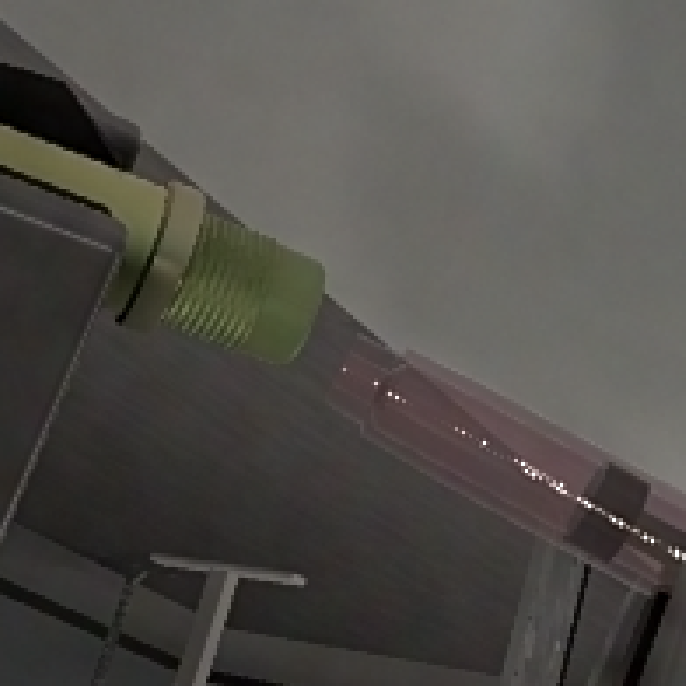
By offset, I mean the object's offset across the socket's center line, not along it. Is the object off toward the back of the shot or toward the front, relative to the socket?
Toward the front
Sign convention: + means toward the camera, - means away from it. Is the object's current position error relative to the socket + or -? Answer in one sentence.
The error is +.
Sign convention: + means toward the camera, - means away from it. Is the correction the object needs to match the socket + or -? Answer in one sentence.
The correction is -.
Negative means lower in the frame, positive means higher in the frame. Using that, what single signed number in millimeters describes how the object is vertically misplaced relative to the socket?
-2.6 mm
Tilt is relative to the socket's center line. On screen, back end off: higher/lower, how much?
Lower, 7°
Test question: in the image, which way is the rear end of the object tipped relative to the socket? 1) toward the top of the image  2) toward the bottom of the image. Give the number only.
2
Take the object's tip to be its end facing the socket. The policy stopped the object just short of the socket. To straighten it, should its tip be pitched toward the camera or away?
Its tip should be pitched toward the camera.
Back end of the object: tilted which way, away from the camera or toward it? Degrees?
Toward the camera, 17°
